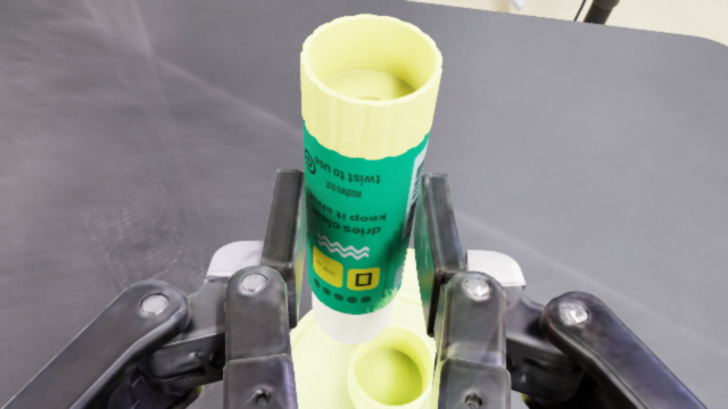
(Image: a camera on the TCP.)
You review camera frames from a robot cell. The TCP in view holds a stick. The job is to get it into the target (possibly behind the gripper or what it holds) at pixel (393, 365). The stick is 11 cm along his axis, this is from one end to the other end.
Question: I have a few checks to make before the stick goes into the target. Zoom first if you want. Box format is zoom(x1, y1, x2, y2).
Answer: zoom(140, 39, 510, 409)
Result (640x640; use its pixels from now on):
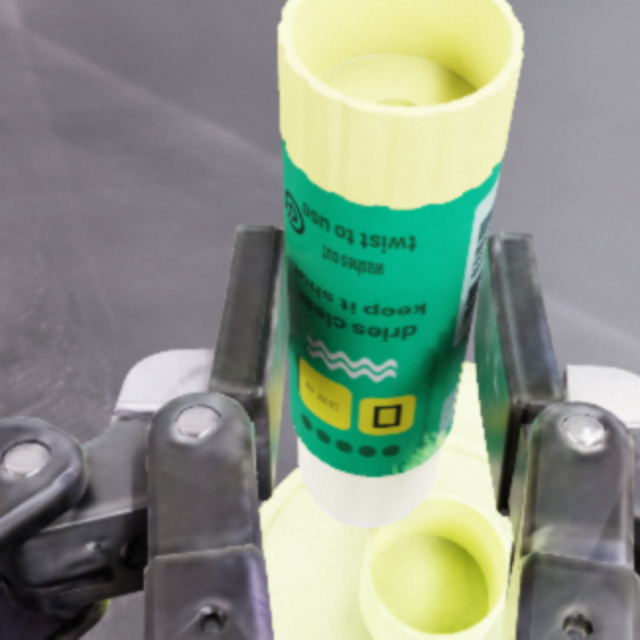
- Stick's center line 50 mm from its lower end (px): (378, 321)
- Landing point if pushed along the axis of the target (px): (365, 489)
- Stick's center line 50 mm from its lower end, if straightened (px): (376, 370)
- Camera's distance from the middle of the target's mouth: 23.2 cm
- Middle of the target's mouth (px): (438, 564)
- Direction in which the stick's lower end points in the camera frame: [-0.05, 0.62, 0.78]
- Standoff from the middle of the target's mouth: 11.2 mm
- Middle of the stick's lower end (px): (367, 472)

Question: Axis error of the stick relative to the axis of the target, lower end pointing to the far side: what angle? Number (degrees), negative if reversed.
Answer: -10
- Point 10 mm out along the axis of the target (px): (443, 551)

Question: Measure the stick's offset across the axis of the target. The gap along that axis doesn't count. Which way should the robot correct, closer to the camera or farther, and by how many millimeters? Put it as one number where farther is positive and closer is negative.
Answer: -12.1 mm

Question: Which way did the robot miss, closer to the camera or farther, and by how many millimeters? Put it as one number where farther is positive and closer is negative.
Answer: +12.1 mm
